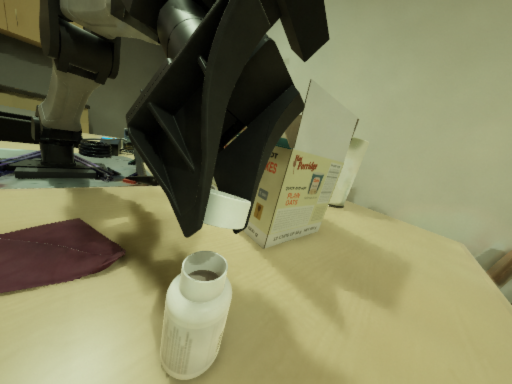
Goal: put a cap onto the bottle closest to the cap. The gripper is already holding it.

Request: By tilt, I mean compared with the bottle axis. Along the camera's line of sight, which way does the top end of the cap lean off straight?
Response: Away from the camera
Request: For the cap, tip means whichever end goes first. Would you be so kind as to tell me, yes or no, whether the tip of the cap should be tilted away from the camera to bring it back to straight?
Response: Yes
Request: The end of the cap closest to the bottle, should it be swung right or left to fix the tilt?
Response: It should be swung right.
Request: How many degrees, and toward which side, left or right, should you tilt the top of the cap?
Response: 7 degrees, left
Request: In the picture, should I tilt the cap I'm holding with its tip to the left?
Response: No
